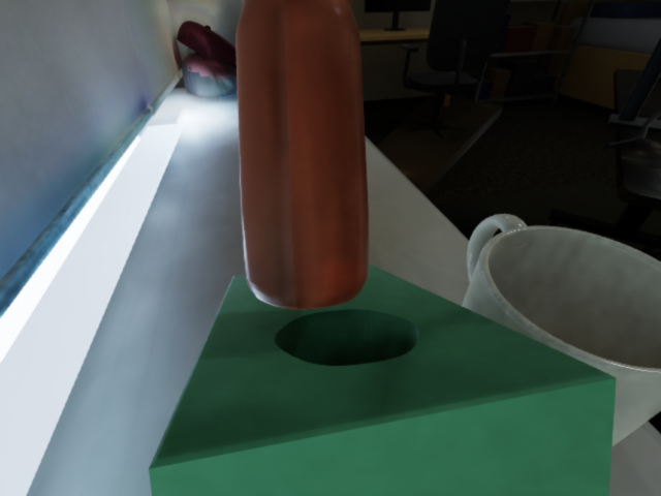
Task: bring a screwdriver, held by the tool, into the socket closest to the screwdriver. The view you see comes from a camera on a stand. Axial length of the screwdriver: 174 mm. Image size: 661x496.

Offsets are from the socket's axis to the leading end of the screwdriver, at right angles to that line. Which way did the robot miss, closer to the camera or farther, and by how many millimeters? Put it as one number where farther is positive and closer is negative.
+4 mm
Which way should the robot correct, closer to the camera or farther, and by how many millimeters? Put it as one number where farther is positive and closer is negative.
-4 mm
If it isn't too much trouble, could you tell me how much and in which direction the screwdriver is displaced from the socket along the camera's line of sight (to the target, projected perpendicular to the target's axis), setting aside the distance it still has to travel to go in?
4 mm away from the camera
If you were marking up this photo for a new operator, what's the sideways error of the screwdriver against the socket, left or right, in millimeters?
Left, 10 mm
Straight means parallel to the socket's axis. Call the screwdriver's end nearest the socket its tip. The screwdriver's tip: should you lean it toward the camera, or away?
toward
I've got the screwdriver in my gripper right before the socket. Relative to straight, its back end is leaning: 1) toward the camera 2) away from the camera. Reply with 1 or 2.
1
